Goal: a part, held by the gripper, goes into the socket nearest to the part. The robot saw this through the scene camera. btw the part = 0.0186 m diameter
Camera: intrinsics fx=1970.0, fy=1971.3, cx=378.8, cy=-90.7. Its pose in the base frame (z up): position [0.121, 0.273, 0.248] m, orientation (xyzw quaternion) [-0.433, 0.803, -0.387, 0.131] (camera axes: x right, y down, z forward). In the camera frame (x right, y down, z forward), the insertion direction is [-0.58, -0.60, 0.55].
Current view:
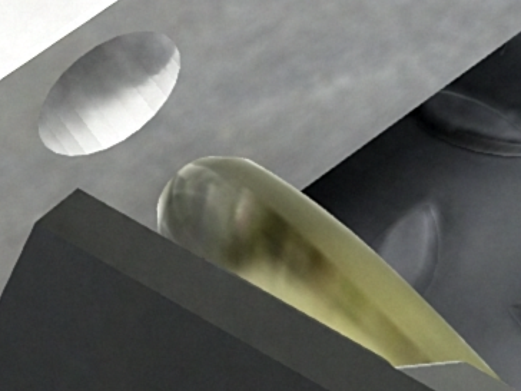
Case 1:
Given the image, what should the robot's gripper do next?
Tilt the part's back end 7 deg left and 4 deg farther from the camera, pivoting on its leading end. Move the part 4.7 mm closer to the camera. Then push it straight in.
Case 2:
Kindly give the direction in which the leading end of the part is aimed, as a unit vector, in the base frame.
[0.99, 0.06, -0.11]
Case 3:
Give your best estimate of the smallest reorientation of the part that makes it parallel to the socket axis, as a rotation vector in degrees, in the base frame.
[0, -6, -4]
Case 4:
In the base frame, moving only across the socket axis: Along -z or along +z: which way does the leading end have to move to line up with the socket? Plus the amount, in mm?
+z, 4.0 mm
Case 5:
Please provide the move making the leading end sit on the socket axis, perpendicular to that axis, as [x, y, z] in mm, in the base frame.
[0.0, 2.4, 4.0]
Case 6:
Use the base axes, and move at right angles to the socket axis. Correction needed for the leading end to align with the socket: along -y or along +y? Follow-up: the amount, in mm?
+y, 2.4 mm
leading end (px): [191, 191]
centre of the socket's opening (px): [110, 94]
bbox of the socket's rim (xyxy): [37, 31, 179, 155]
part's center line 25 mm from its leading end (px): [325, 320]
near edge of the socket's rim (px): [80, 56]
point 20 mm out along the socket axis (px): [198, 207]
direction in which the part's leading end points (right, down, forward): [-0.65, -0.49, 0.58]
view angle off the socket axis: 55 deg
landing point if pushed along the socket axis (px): [126, 109]
